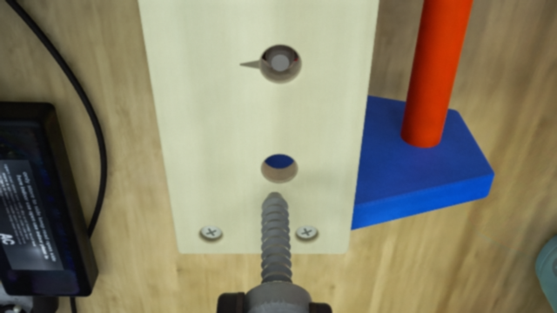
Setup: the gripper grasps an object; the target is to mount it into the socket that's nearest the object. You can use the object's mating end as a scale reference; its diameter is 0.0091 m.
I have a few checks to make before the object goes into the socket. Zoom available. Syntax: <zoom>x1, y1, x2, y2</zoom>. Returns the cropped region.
<zoom>200, 130, 360, 290</zoom>
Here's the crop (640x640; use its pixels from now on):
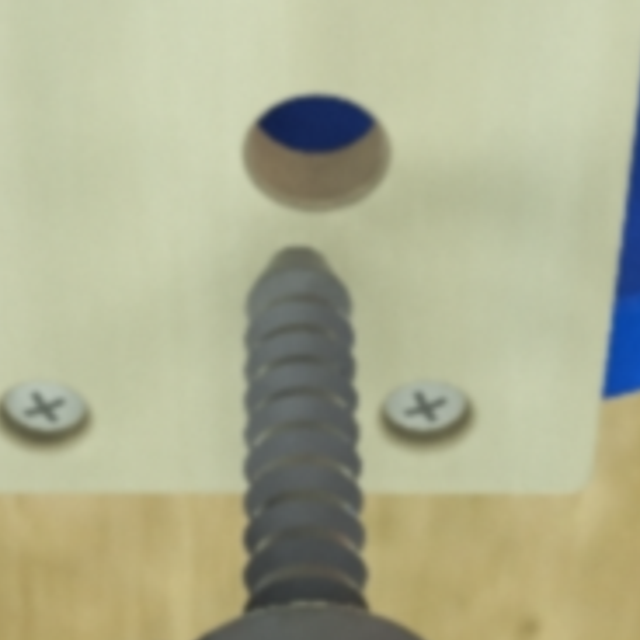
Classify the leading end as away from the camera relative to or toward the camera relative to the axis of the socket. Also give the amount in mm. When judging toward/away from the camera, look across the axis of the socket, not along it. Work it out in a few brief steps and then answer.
Leading end at (297, 269), socket at (316, 155)
Gap along the axis ≈ 10.2 mm
Pushed straight in, it lands at (297, 195)
Its miss has a component of 40.7 px away from the camera
Scale that way ≈ 8.87 px/mm
Offset = 40.7 / 8.87 = 4.6 mm
So: 4.6 mm away
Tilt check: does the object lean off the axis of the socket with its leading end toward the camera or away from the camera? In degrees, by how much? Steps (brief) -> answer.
If it were straight, the object would be seen about 40° from end-on
It's seen about 44° from end-on
Its back end leans 44 - 40 = 4° away from the camera, so its leading end points toward the camera
So: 4° toward
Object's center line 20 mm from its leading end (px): (302, 448)
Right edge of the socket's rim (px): (385, 154)
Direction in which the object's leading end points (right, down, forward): [-0.02, -0.64, 0.77]
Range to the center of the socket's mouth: 17.6 cm
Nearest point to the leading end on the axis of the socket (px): (317, 227)
